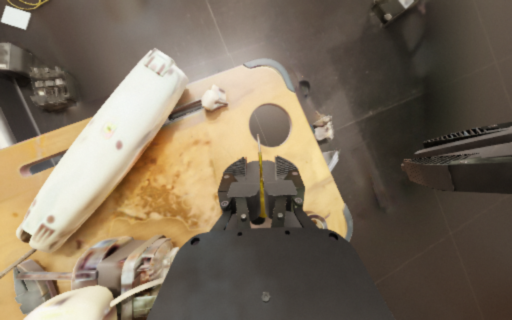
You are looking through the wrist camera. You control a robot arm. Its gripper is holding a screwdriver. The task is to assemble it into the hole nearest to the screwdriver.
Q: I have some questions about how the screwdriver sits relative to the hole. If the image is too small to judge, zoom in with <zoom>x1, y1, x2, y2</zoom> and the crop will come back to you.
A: <zoom>210, 160, 310, 260</zoom>
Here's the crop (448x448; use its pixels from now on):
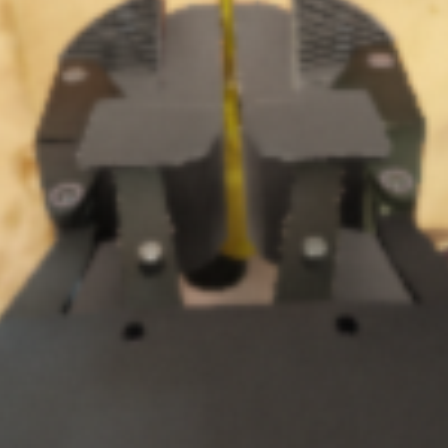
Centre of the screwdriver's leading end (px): (240, 241)
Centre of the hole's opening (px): (214, 268)
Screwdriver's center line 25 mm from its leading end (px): (237, 183)
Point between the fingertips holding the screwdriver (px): (227, 16)
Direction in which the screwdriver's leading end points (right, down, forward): [0.07, 0.91, 0.41]
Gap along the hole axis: 2.2 mm
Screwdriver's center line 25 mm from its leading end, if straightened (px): (235, 177)
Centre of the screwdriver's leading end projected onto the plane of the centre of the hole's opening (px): (240, 246)

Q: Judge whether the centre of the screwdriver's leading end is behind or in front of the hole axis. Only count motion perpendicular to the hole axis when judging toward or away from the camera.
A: Behind

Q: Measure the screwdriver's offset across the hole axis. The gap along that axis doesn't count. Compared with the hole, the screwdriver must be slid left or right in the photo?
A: Left

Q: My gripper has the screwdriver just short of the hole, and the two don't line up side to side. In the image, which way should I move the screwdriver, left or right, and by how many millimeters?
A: Left, 9.6 mm

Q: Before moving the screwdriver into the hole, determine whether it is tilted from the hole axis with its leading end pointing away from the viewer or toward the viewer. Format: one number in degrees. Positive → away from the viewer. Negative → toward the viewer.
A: 8.0

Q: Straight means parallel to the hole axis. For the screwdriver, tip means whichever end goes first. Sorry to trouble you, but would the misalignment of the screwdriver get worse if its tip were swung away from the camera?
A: Yes
